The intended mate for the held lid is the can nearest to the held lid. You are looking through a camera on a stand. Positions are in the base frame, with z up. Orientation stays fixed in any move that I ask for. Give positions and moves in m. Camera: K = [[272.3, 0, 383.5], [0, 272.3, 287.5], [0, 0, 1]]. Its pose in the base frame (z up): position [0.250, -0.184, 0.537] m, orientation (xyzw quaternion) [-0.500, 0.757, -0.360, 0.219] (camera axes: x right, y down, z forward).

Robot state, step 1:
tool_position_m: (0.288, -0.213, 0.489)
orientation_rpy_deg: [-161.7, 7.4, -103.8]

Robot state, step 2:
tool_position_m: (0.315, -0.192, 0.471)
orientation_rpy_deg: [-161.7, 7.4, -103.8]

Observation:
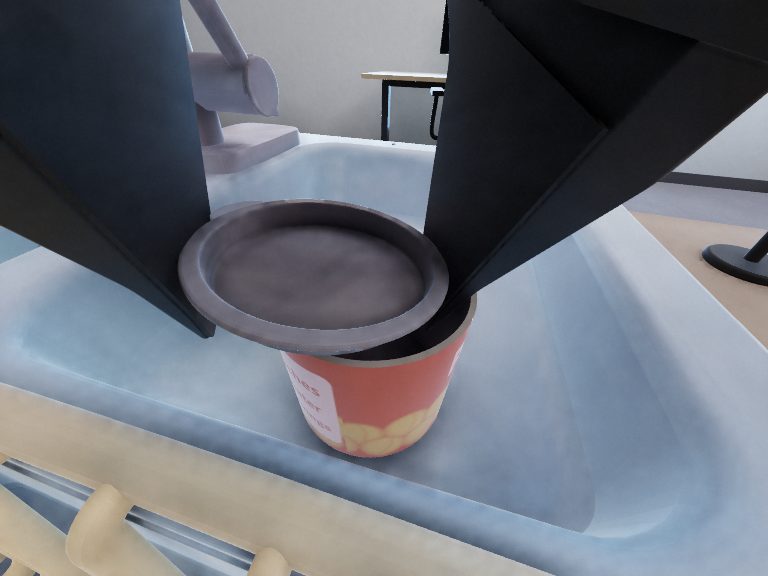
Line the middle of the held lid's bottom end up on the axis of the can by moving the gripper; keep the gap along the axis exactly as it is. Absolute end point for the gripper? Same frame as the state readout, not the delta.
(0.312, -0.205, 0.471)
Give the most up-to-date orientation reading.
[-161.7, 7.4, -103.8]
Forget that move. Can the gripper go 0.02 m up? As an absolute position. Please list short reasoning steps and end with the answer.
Now at (0.315, -0.192, 0.471)
Move by (0.000, 0.000, 0.020)
x: 0.315 + 0.000 = 0.315
y: -0.192 + 0.000 = -0.192
z: 0.471 + 0.020 = 0.491
Final answer: (0.315, -0.192, 0.491)
